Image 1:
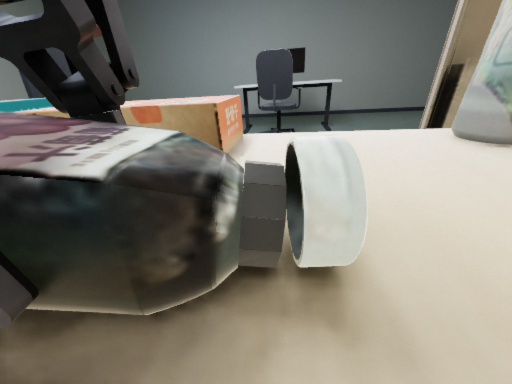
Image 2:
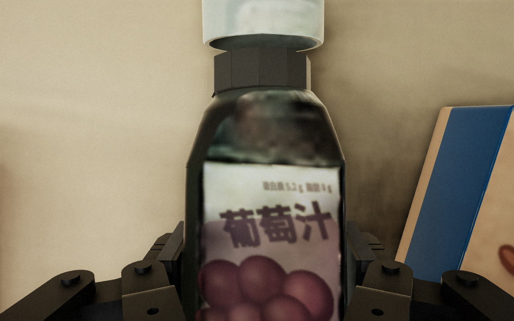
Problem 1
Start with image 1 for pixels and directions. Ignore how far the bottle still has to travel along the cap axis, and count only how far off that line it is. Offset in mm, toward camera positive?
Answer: -4 mm
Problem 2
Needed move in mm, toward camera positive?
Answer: 4 mm
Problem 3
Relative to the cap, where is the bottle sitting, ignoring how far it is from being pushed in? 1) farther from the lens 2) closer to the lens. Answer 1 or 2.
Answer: 1
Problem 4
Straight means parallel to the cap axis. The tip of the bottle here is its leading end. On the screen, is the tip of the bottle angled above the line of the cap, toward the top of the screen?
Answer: No
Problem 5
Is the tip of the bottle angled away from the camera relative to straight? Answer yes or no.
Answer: yes
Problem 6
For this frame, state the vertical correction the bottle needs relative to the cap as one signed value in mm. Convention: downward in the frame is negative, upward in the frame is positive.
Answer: +4 mm
